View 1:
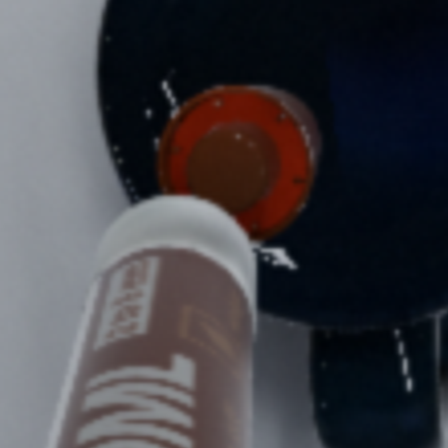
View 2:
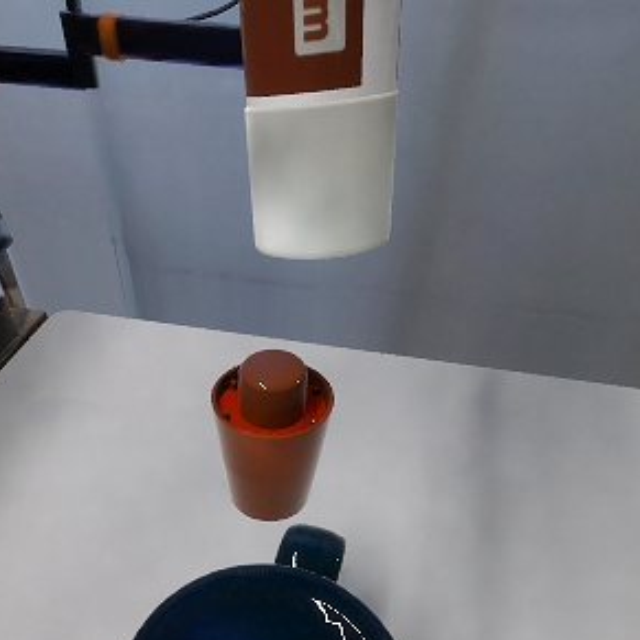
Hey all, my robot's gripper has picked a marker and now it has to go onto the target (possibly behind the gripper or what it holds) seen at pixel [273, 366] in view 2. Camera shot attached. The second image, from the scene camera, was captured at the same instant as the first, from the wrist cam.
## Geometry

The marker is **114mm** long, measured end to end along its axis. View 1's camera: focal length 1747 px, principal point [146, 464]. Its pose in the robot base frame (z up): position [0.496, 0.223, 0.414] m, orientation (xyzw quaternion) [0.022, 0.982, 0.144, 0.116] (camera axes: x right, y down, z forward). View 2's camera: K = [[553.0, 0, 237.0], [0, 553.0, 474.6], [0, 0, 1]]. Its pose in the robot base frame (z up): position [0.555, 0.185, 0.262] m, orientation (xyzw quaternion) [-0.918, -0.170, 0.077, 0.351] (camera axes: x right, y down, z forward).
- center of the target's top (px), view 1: [226, 172]
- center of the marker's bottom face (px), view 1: [176, 272]
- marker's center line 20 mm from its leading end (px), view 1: [166, 338]
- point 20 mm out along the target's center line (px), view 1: [192, 198]
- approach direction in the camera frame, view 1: [0.22, -0.29, 0.93]
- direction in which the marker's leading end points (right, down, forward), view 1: [0.06, -0.43, 0.90]
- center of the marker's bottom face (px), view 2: [321, 240]
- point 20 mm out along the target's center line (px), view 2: [277, 230]
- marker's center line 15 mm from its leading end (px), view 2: [320, 107]
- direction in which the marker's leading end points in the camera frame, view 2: [0.10, 0.80, 0.59]
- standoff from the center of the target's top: 15.4 mm
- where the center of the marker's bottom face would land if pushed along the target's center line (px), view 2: [312, 338]
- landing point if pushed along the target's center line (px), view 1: [202, 248]

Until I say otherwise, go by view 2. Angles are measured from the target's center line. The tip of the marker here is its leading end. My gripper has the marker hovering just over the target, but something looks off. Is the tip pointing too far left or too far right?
Too far right.

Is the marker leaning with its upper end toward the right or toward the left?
Its upper end is leaning toward the left.

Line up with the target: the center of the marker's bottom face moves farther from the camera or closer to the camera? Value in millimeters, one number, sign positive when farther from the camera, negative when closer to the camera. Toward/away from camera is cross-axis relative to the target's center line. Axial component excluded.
-7.5

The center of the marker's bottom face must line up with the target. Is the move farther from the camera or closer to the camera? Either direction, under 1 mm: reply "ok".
closer

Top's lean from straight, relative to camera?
11° away from the camera.
